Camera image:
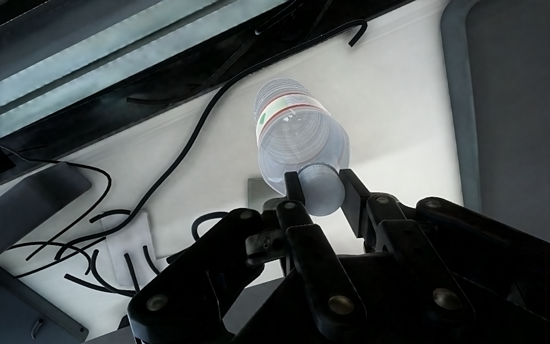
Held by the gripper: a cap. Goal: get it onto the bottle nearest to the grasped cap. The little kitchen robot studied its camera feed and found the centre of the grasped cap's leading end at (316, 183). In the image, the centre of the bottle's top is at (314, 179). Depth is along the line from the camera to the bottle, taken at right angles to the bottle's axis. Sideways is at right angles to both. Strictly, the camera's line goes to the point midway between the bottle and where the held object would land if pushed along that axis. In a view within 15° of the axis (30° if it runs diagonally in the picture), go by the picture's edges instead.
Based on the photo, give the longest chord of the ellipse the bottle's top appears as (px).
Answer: 39 px
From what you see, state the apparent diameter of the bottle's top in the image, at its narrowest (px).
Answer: 34 px
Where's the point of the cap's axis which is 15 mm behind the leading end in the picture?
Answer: (321, 195)
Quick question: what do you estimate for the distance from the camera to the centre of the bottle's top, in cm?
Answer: 18.4 cm
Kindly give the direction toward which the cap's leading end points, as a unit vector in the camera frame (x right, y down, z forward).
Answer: [-0.04, -0.36, 0.93]
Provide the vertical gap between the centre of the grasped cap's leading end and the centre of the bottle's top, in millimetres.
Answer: 9 mm
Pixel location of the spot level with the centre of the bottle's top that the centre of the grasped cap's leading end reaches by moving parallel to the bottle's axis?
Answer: (313, 177)
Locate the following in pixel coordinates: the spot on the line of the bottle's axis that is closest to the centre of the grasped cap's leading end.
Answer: (317, 186)
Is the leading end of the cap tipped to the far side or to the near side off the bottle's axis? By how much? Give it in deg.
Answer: far side, 6°
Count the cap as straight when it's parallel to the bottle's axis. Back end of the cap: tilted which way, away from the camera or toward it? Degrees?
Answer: Toward the camera, 6°
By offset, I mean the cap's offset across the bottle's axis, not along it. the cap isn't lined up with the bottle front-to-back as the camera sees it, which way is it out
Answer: forward, toward the camera
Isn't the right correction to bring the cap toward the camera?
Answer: No
